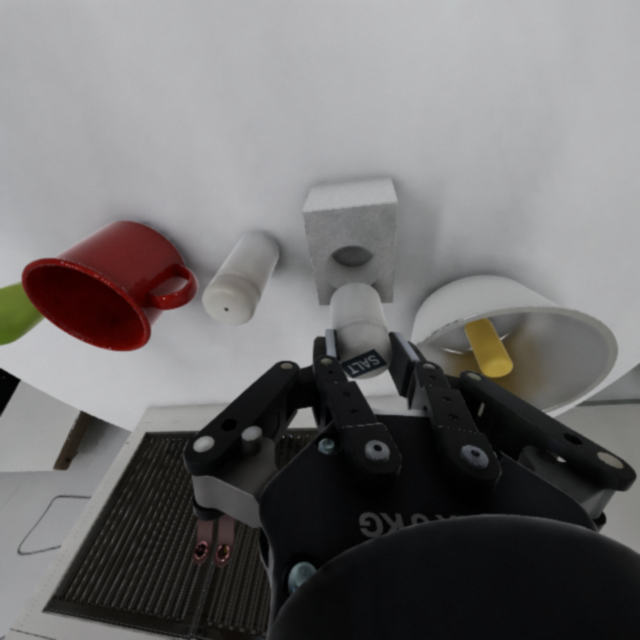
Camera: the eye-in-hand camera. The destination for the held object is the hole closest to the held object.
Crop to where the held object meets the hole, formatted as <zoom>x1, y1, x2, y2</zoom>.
<zoom>220, 190, 440, 410</zoom>
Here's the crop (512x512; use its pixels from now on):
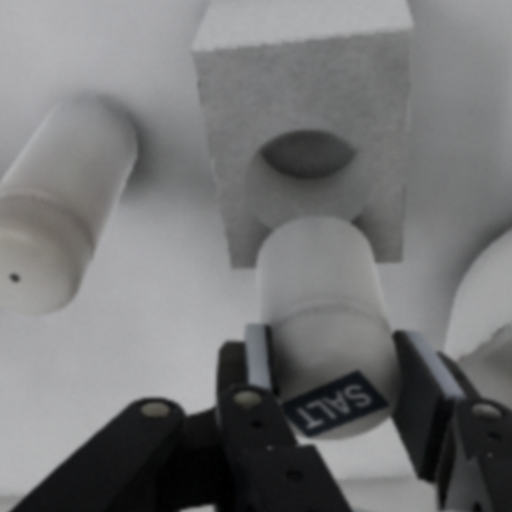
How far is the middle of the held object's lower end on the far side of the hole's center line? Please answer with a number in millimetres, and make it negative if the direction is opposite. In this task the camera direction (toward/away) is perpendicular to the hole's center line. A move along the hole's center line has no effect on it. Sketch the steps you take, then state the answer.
Leading end at (313, 259), hole at (306, 187)
Gap along the axis ≈ 6.2 mm
Pushed straight in, it lands at (314, 247)
Its miss has a component of 60.2 px away from the camera
Scale that way ≈ 2.59 px/mm
Offset = 60.2 / 2.59 = 23.2 mm
Answer: +23.2
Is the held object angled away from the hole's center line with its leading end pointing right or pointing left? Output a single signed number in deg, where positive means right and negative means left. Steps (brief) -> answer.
Leading end at (313, 259)
50 mm back along its center line: (328, 375)
If it were straight, that would be at (310, 376)
The difference has a component of 17.0 px right
At about 3.8 px/mm, that's 17.0 / 3.8 = 4.5 mm
Its rear end leans asin(4.5 / 50) = 5° that way, so its leading end points left
Answer: -5
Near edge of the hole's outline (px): (307, 129)
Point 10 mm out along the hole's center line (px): (305, 205)
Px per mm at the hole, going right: 3.3
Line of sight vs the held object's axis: 38°
